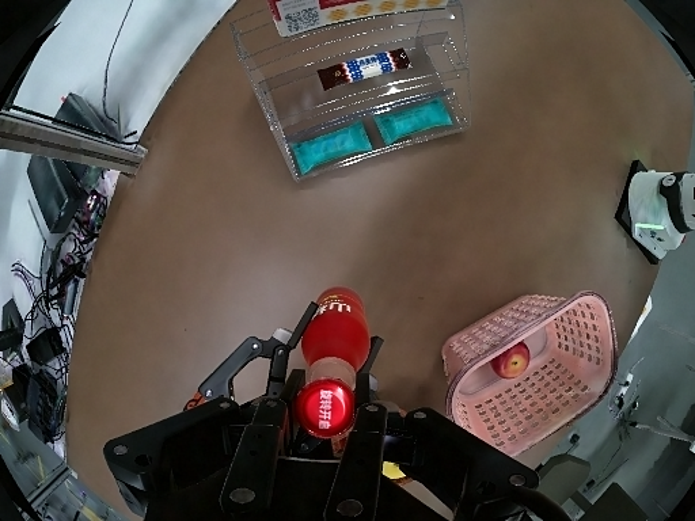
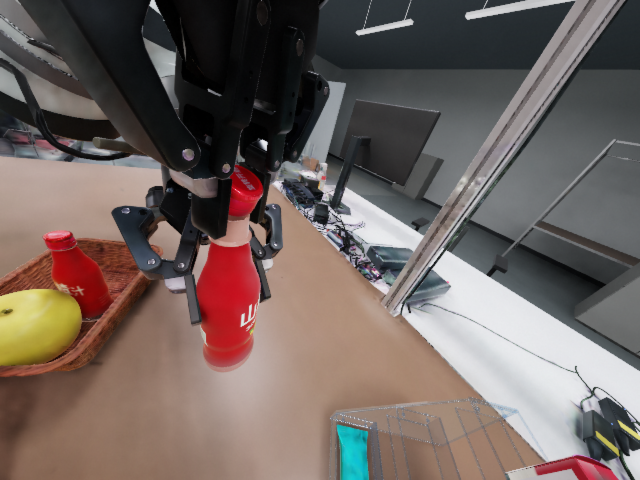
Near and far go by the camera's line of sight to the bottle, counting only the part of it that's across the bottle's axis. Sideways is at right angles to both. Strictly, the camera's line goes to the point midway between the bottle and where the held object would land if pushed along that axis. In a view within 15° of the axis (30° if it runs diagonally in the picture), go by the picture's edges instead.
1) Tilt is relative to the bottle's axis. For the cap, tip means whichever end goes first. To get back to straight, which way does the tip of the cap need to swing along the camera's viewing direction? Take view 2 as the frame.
Toward the camera

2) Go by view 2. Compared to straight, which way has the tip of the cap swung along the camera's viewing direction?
Away from the camera

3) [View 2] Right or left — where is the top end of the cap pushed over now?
It is pushed over to the right.
